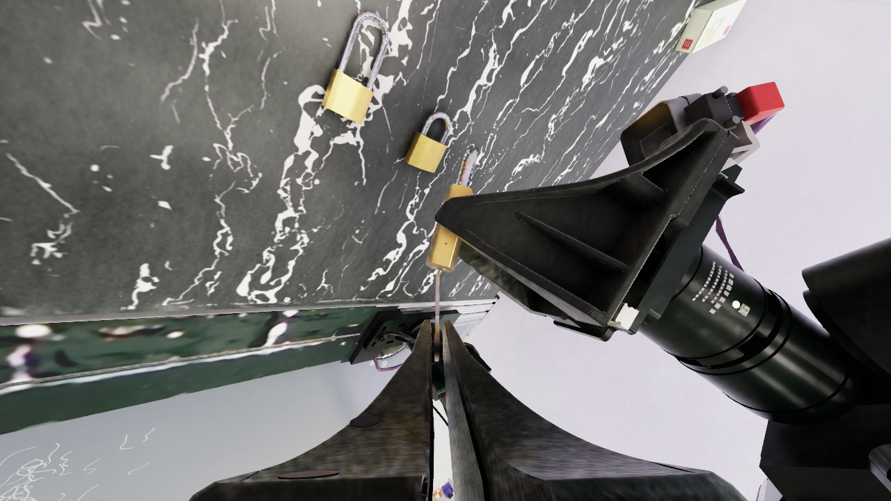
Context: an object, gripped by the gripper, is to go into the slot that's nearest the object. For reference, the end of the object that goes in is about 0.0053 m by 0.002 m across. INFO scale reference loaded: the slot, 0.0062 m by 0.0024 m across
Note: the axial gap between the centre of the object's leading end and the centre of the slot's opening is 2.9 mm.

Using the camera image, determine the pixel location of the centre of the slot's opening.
(439, 268)
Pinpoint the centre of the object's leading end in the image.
(437, 273)
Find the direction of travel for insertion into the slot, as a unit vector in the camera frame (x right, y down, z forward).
[0.27, -0.96, 0.12]
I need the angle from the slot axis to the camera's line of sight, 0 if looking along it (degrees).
87
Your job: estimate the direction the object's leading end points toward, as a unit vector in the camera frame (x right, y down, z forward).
[0.01, -0.99, 0.17]
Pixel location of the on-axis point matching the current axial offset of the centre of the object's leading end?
(437, 273)
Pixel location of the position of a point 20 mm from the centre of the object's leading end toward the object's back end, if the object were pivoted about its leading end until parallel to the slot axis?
(426, 312)
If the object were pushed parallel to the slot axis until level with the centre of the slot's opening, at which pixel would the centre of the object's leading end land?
(439, 267)
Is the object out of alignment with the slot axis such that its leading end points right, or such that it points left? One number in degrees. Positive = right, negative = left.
-15
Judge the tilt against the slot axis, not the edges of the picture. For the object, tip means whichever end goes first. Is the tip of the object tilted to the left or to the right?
The tip is tilted to the left.
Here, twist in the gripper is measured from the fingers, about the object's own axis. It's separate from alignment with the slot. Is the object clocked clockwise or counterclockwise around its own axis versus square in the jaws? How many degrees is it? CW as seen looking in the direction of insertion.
Can't tell exactly from this view: somewhere between 13 degrees clockwise and 32 degrees counterclockwise. I'd look again from closer, or from another side.
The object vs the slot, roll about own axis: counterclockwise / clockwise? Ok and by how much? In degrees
Can't tell exactly from this view: somewhere between 17 degrees clockwise and 28 degrees counterclockwise. A closer look or another angle would help.
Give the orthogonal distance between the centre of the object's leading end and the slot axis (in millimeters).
9.1
